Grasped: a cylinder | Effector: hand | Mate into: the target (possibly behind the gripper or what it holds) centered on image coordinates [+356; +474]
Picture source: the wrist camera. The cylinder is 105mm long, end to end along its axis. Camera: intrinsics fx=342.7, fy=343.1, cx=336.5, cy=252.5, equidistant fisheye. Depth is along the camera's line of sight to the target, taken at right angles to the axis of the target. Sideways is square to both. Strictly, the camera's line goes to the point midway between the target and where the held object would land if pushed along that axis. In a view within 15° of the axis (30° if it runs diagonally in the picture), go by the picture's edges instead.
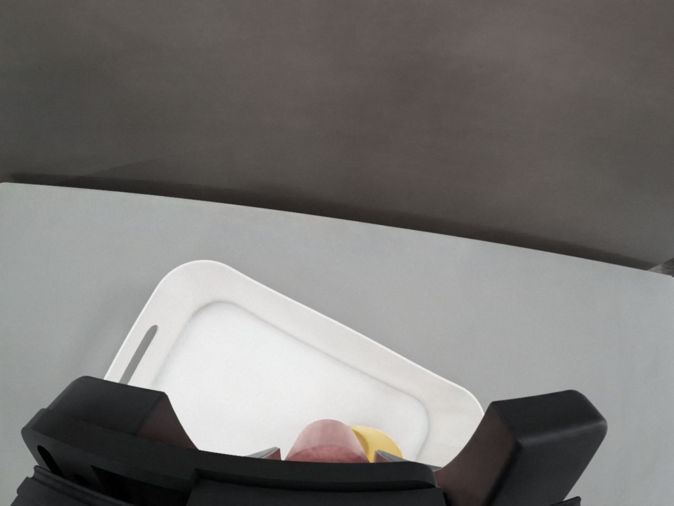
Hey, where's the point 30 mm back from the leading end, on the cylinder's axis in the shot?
(327, 458)
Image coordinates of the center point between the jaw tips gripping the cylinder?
(324, 456)
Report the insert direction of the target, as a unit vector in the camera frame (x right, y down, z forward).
[-0.15, 0.35, 0.92]
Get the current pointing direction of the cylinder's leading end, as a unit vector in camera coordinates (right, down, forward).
[-0.02, 0.37, 0.93]
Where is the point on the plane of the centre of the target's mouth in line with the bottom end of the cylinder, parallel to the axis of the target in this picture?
(326, 447)
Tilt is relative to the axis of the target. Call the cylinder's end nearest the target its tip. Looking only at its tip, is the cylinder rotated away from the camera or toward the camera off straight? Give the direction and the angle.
Away from the camera, 5°
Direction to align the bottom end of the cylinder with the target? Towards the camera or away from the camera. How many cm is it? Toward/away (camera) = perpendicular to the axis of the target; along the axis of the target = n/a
away, 3.09 cm
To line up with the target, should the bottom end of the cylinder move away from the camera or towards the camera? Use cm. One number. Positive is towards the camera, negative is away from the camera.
-3.09
